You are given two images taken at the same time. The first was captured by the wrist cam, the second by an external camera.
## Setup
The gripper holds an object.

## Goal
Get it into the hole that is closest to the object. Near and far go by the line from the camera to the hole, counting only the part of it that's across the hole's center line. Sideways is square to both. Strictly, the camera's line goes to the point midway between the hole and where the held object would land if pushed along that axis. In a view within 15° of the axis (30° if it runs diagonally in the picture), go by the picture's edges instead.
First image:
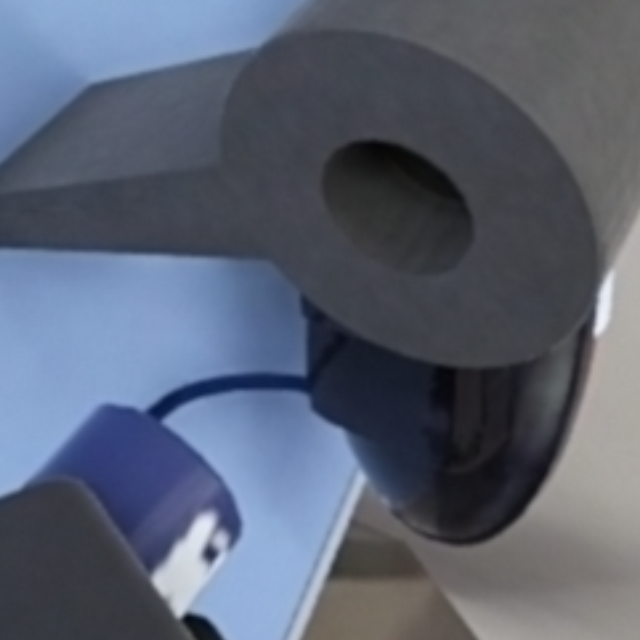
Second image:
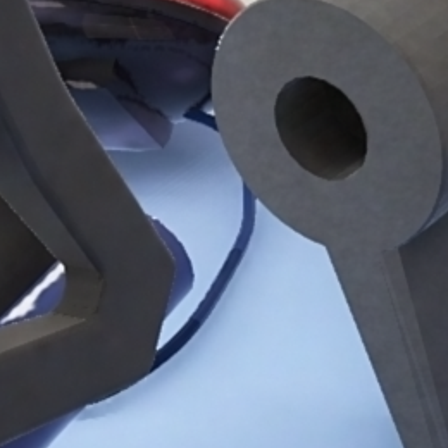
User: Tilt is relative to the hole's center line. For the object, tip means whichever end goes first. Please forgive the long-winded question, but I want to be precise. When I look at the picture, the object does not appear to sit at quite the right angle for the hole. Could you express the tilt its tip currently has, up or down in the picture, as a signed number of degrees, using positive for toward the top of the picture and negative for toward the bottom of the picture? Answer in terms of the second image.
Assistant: +9°

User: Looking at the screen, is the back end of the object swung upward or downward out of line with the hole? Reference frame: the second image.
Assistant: downward

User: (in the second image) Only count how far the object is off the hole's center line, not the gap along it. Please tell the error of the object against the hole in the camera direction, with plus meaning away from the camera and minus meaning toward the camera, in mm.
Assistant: +2.2 mm

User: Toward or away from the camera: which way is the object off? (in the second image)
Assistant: Away from the camera
